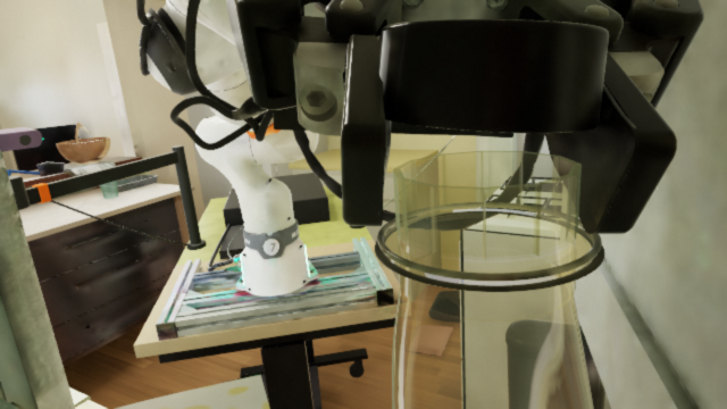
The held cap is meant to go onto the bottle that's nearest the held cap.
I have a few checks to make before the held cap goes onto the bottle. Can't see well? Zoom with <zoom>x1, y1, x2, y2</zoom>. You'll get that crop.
<zoom>270, 0, 600, 330</zoom>
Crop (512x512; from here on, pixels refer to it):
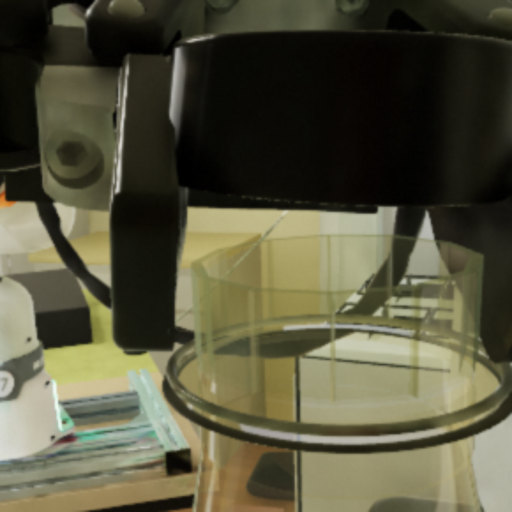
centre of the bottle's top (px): (329, 258)
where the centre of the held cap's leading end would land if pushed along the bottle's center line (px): (326, 255)
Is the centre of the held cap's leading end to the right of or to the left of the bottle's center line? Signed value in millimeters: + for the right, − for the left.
0
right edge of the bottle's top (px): (481, 254)
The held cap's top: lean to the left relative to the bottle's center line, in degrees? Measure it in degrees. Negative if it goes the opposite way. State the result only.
-6
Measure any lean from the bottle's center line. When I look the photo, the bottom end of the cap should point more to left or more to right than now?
right
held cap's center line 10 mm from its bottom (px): (334, 99)
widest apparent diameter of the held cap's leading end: 347 px
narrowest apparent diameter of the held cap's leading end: 37 px
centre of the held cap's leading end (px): (326, 184)
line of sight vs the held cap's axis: 84°
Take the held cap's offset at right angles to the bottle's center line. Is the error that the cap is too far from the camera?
Yes
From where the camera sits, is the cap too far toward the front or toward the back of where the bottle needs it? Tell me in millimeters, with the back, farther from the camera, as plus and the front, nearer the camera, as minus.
+2 mm
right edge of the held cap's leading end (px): (505, 193)
